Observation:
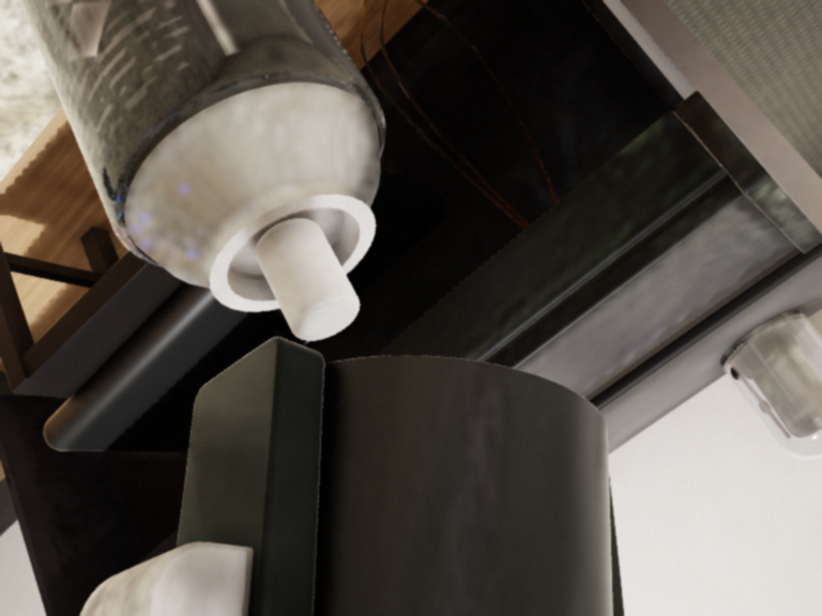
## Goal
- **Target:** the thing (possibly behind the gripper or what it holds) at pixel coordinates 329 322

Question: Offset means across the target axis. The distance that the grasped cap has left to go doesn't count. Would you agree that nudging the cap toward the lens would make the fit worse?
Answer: Yes

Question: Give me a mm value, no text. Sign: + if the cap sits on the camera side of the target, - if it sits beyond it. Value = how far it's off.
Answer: 0.8

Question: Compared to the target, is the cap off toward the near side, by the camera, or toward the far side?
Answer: Toward the near side, 0.8 mm.

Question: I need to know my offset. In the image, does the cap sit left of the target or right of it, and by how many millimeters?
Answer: Right of it, 6.3 mm

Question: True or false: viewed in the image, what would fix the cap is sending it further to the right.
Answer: False

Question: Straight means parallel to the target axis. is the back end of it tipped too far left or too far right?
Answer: left

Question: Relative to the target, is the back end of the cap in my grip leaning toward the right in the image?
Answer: No

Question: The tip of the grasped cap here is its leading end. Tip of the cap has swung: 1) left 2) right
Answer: 2
